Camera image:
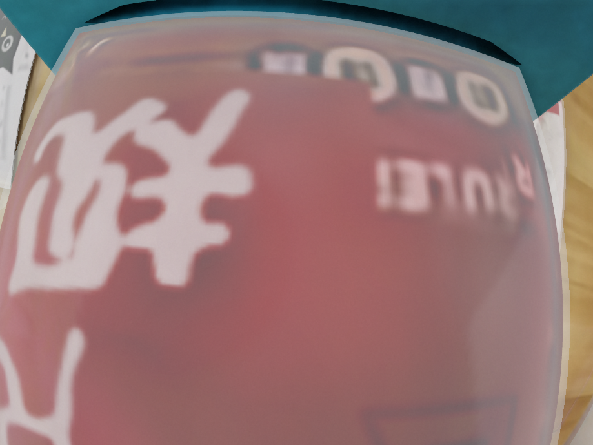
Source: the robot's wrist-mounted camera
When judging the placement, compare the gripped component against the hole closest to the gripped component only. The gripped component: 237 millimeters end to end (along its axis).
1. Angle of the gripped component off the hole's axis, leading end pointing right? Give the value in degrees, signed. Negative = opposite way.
-1
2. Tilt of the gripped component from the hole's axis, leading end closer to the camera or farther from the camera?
farther
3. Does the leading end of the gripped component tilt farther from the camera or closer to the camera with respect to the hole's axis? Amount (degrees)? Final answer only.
3° farther
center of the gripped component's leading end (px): (303, 12)
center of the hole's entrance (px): (313, 9)
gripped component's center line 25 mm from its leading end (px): (297, 134)
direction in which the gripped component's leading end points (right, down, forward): [0.07, -0.97, 0.22]
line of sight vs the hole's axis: 38°
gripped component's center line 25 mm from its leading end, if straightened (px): (295, 139)
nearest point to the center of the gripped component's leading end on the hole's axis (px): (312, 15)
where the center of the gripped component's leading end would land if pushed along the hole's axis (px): (303, 7)
